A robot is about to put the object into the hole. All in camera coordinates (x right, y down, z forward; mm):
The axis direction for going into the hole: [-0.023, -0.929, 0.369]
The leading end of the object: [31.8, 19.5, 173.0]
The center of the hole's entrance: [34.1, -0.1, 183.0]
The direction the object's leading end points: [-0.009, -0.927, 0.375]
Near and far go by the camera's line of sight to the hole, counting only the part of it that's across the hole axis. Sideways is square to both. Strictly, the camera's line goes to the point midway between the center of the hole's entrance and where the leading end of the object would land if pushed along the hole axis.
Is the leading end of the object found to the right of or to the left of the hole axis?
left
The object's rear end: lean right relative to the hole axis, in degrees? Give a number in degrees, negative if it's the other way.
-1
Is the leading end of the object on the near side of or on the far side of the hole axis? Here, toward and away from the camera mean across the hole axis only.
near side
